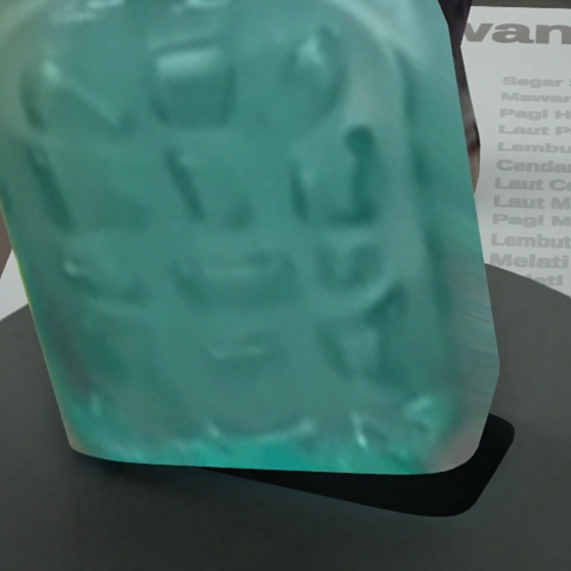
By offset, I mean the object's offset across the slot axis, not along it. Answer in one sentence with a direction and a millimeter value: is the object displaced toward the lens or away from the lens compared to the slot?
It is displaced 2.4 mm toward the lens.
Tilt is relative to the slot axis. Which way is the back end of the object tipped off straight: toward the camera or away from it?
The back end is tipped toward the camera.
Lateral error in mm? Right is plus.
-1.4 mm
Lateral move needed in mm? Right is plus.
1.4 mm
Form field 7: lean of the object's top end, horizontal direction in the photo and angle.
Left, 8°
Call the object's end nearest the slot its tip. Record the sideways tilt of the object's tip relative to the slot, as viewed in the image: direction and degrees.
Right, 8°
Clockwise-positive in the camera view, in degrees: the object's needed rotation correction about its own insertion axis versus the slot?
8°
